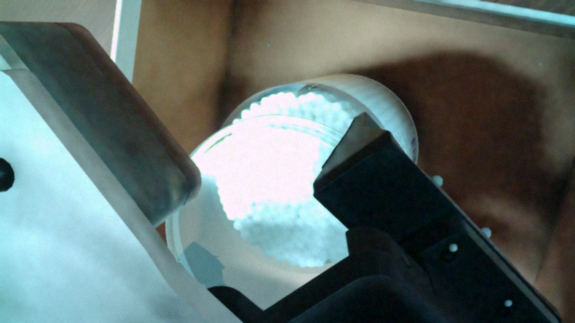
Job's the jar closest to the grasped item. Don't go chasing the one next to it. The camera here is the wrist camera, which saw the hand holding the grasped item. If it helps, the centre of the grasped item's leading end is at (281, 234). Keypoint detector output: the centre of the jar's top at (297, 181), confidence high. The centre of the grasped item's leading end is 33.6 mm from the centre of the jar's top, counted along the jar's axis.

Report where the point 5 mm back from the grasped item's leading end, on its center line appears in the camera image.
(277, 239)
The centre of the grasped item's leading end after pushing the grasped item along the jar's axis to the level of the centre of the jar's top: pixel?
(310, 207)
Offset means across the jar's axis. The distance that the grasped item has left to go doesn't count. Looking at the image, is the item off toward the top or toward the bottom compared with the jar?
It's off toward the bottom of the image.
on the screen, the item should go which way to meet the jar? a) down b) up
b
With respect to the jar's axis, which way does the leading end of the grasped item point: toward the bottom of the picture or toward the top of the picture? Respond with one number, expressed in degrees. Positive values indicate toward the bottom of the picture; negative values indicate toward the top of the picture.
-1
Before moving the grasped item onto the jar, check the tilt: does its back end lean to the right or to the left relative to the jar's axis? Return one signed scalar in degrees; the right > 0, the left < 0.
3
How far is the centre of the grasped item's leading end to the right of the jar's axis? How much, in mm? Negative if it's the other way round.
5.2
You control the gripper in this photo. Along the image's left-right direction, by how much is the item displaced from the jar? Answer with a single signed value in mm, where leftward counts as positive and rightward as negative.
-5.2 mm
